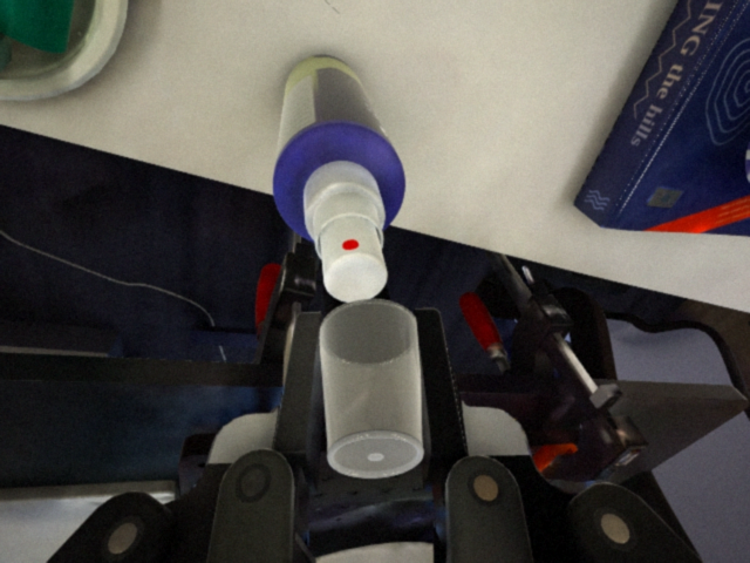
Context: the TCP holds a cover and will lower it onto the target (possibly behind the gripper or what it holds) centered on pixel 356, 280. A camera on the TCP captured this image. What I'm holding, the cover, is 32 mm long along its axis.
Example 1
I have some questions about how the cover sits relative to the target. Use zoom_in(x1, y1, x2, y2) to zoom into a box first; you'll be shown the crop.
zoom_in(190, 193, 560, 563)
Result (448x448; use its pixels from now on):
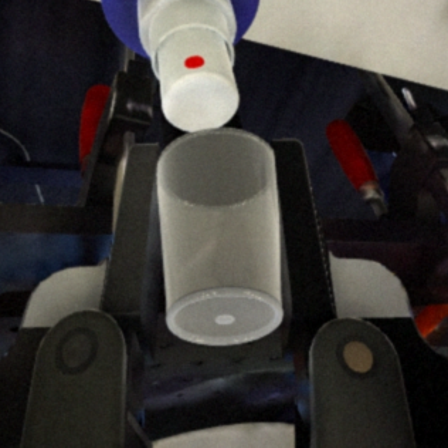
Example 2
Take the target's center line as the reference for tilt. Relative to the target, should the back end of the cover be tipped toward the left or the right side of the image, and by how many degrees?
Toward the right side, 6 degrees
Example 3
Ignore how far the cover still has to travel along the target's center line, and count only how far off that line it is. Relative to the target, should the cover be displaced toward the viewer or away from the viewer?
Toward the viewer
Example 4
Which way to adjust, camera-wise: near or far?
Near.
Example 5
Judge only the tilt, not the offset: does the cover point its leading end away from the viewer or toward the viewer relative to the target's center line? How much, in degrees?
0 degrees
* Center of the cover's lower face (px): (217, 170)
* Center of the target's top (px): (201, 105)
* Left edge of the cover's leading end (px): (157, 177)
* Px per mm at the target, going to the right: 4.4
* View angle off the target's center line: 40 degrees
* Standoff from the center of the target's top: 14 mm
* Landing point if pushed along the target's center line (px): (209, 127)
